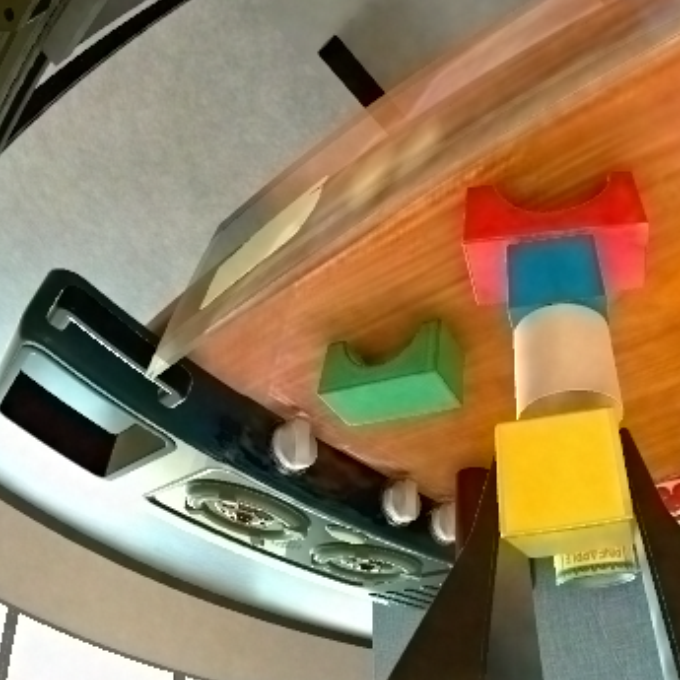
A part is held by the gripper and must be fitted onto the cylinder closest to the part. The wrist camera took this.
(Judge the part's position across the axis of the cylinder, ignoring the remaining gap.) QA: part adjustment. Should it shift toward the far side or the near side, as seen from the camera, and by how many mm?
Far side, 2.6 mm
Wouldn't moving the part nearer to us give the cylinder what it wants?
No
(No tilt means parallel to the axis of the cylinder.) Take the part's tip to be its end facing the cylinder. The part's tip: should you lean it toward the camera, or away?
away
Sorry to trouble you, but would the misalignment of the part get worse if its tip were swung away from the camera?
No
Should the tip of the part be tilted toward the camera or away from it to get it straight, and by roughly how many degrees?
Away from the camera, 7°
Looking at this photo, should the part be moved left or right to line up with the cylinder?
It should be moved right.
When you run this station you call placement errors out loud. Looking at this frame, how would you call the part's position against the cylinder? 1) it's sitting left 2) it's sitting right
1
